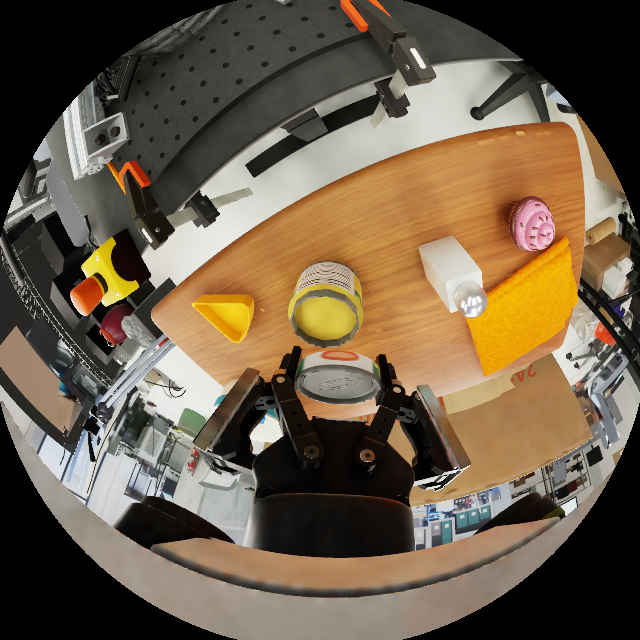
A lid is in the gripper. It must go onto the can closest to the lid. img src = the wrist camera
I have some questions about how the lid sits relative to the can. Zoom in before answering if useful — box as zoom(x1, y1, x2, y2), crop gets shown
zoom(270, 280, 420, 430)
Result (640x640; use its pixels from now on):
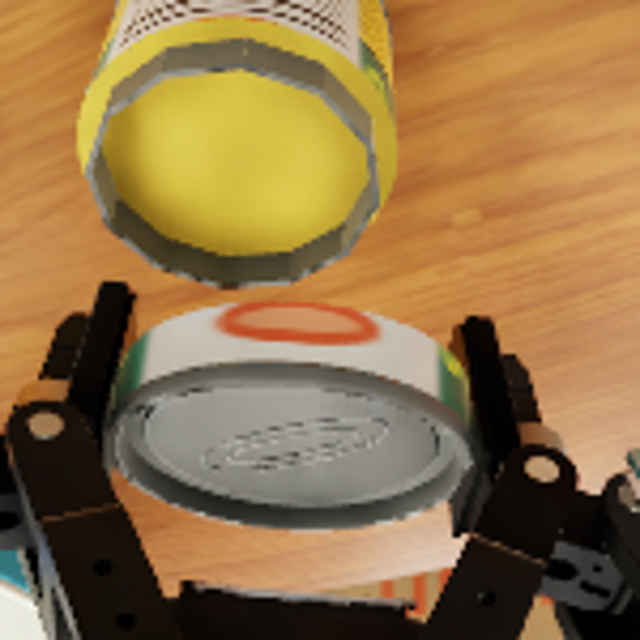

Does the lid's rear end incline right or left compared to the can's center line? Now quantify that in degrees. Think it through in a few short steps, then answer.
Leading end at [293, 397]
10 mm back along its center line: [289, 447]
If it were straight, that would be at [290, 443]
The difference has a component of 0.1 px left
At about 5.76 px/mm, that's 0.1 / 5.76 = 0.0 mm
Its rear end leans asin(0.0 / 10) = 0° that way
Answer: 0°

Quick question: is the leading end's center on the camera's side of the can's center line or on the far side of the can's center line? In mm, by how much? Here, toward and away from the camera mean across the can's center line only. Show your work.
Leading end at [293, 397], can at [231, 187]
Gap along the axis ≈ 31.6 mm
Pushed straight on, it lands at [300, 272]
Its miss has a component of 78.1 px away from the camera
Scale that way ≈ 3.74 px/mm
Offset = 78.1 / 3.74 = 20.9 mm
Answer: 20.9 mm to the far side

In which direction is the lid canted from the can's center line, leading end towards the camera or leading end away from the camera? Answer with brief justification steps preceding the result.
If it were straight, the lid would be seen about 53° from end-on
It's seen about 62° from end-on
Its rear end leans 62 - 53 = 9° away from the camera, so its leading end points towards the camera
Answer: towards

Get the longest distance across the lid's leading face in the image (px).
350

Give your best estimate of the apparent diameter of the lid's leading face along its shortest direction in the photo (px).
164

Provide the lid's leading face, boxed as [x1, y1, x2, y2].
[120, 301, 468, 467]

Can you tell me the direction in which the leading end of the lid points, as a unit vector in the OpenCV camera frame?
[0.11, -0.75, 0.65]

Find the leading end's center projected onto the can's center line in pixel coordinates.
[214, 313]
